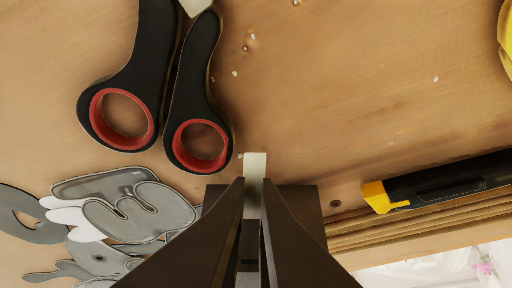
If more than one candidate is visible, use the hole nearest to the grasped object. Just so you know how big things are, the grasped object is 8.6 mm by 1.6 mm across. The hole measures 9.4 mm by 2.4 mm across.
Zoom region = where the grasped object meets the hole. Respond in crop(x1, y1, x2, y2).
crop(160, 138, 310, 288)
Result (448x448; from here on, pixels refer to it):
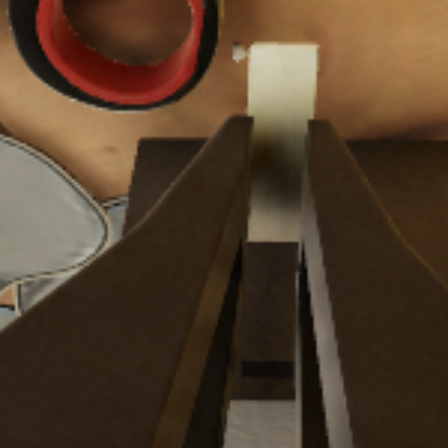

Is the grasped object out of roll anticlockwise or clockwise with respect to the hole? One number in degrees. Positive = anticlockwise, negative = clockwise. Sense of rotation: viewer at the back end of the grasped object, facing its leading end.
1

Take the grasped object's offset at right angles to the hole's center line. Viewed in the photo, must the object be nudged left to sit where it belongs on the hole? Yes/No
Yes

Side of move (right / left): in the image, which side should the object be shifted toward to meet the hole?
Left

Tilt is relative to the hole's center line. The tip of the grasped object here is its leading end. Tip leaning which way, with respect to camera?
Toward the camera.

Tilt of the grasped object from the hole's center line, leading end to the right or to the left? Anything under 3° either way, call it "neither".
Left

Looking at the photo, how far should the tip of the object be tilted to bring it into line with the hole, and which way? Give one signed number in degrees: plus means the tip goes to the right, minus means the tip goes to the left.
5°

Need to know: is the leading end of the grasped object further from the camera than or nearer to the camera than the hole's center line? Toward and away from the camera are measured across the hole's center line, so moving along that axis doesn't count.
Further

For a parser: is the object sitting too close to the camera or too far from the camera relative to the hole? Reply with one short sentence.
It is too far from the camera.
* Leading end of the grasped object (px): [273, 239]
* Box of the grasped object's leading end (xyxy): [241, 233, 305, 244]
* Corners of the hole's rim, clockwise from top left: [240, 360], [305, 361], [304, 378], [238, 377]
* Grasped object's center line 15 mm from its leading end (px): [277, 147]
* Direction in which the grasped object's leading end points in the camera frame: [-0.04, 0.90, 0.43]

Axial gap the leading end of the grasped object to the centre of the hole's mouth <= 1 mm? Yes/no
No
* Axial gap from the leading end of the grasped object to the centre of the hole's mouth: 19.5 mm
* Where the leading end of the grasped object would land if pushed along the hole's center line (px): [277, 315]
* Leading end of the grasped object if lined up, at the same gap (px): [267, 294]
